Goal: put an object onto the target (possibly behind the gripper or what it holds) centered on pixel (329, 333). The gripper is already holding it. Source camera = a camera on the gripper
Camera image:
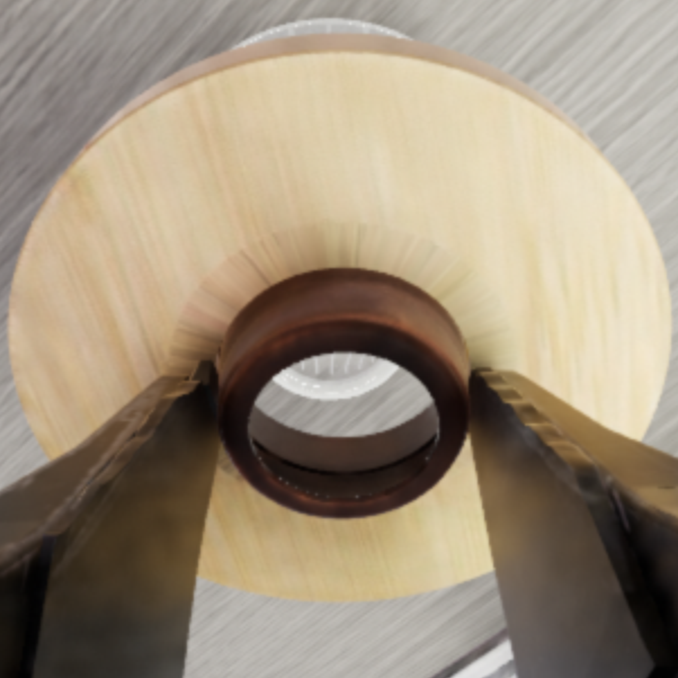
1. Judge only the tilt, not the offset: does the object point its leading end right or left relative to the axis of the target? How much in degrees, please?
0 degrees
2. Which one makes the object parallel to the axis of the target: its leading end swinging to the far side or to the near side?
Far side
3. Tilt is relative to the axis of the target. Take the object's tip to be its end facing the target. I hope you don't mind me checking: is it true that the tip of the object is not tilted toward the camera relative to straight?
No
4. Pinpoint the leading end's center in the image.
[343, 343]
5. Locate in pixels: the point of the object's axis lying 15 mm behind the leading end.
[343, 388]
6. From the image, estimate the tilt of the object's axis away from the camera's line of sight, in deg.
33
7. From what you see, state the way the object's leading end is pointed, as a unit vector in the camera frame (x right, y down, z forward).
[-0.03, -0.48, 0.88]
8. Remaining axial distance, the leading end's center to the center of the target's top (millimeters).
4 mm
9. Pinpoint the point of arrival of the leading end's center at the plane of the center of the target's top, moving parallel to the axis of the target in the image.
[343, 333]
